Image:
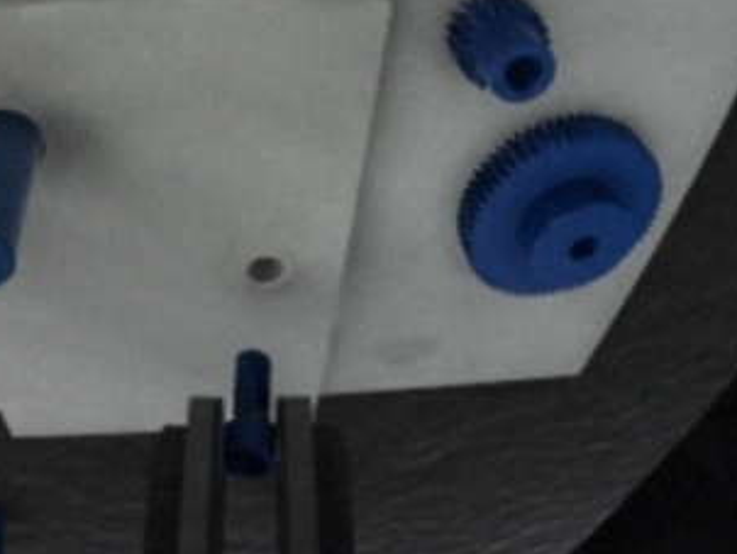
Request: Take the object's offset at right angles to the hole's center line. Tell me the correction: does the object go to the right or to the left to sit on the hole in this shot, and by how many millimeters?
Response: To the right, 5.6 millimeters
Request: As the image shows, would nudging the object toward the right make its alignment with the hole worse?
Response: No
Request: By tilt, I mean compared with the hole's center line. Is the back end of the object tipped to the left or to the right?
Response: left
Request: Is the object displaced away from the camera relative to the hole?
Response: No
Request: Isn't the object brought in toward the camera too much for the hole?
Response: Yes
